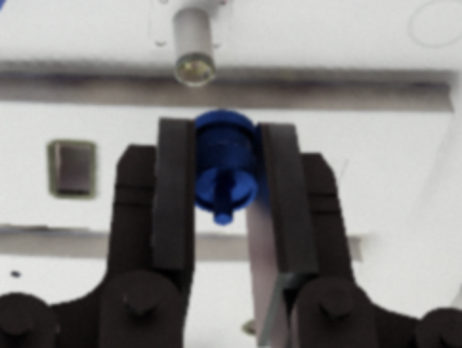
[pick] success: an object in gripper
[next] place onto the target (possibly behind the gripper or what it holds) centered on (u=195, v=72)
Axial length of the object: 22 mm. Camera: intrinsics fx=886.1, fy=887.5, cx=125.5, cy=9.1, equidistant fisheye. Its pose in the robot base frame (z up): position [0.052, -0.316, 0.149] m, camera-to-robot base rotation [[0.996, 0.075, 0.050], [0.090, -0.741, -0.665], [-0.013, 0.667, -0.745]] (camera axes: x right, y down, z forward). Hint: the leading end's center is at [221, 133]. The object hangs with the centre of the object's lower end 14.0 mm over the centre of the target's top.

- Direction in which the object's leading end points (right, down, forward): [0.05, -0.59, 0.81]
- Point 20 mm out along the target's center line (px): [199, 149]
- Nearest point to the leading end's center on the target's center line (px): [198, 124]
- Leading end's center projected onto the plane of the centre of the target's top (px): [217, 81]

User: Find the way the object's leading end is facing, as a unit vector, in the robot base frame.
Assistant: [0.05, -0.09, -0.99]

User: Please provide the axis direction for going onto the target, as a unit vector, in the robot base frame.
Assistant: [0.00, 0.00, -1.00]

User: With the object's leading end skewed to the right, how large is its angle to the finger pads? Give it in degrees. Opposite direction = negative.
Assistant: 0

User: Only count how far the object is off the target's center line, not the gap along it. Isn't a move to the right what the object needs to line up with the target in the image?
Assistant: No

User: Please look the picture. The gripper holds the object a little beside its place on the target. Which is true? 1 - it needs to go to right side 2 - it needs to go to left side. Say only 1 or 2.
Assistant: 2

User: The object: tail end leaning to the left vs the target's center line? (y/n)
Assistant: Yes

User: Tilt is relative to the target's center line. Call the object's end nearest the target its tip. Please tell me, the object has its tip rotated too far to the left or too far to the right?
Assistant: Too far to the right.

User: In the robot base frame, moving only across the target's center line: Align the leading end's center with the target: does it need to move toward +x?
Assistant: No

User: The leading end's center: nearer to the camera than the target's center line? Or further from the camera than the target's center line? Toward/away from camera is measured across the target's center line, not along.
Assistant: Further

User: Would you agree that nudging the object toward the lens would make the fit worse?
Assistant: No

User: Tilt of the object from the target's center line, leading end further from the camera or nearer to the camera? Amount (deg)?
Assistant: Further, 6°

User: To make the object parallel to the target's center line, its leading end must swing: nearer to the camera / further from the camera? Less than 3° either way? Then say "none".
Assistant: Nearer
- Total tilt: 6°
